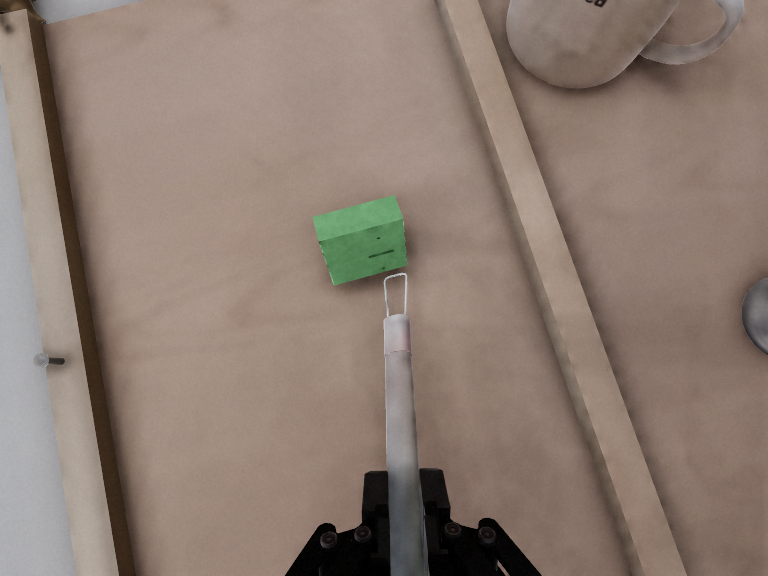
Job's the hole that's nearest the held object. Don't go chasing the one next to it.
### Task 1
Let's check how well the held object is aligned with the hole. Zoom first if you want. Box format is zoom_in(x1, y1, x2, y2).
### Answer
zoom_in(340, 240, 480, 380)
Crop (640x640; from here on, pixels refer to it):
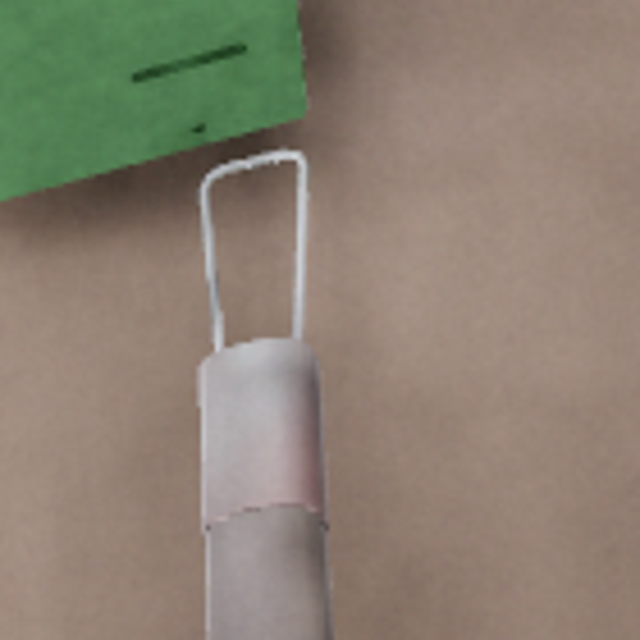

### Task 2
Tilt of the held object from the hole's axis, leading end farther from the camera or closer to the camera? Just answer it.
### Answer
Farther

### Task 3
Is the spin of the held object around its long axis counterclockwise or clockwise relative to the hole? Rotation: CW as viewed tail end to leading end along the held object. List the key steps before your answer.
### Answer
Across its leading end, its midline runs from [205, 170] to [301, 145]
Matched to the hole, that would run from [202, 162] to [303, 153]
So it's rolled about 14° counterclockwise
Answer: Counterclockwise

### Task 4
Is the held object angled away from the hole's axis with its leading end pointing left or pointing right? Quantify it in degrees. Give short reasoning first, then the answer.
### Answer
Leading end at [253, 158]
50 mm back along its center line: [269, 548]
If it were straight, that would be at [391, 559]
The difference has a component of 110.3 px left
At about 10.31 px/mm, that's 110.3 / 10.31 = 10.7 mm
Its tail end leans asin(10.7 / 50) = 12° that way, so its leading end points right
Answer: 12° right

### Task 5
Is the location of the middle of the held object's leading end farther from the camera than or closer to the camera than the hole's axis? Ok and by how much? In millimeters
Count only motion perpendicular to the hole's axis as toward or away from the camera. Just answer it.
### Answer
1.1 mm farther

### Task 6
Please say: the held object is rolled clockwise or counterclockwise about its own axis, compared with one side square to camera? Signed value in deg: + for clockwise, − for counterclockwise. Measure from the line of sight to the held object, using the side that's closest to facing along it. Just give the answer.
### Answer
-18
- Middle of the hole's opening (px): [188, 63]
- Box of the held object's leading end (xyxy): [204, 143, 302, 173]
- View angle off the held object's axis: 48°
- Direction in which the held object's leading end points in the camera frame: [-0.02, -0.77, 0.64]

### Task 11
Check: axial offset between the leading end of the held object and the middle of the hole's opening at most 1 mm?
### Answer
No
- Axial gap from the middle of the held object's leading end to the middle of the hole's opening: 14.4 mm
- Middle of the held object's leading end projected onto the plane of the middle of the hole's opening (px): [219, 58]
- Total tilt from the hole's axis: 15°
